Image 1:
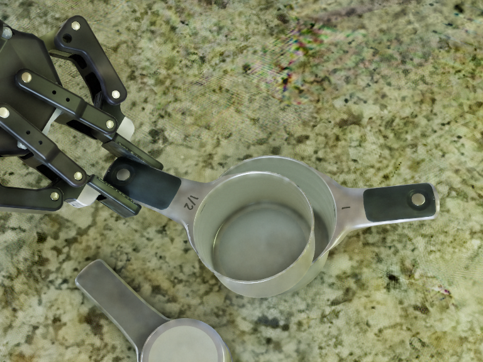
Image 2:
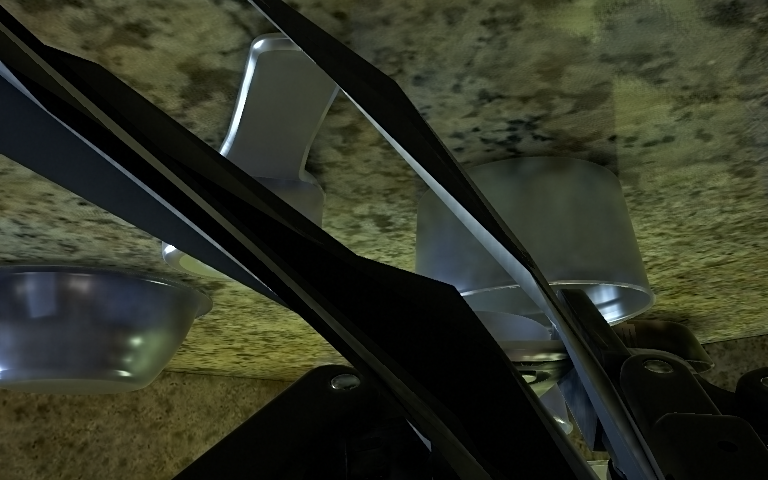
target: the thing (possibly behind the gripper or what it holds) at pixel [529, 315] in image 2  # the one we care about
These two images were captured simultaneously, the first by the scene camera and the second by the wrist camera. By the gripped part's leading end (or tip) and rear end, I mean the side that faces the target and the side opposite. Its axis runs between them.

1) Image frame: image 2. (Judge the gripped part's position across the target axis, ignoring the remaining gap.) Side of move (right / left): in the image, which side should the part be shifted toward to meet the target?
Right

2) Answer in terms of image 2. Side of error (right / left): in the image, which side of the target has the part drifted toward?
Left

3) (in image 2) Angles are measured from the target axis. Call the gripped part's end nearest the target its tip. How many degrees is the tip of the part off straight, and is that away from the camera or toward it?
7.0°, away from the camera

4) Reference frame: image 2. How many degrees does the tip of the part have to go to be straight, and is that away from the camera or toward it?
7.0°, toward the camera

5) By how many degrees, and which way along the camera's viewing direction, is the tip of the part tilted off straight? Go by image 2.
7.0° away from the camera

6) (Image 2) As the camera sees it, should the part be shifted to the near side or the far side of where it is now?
the near side
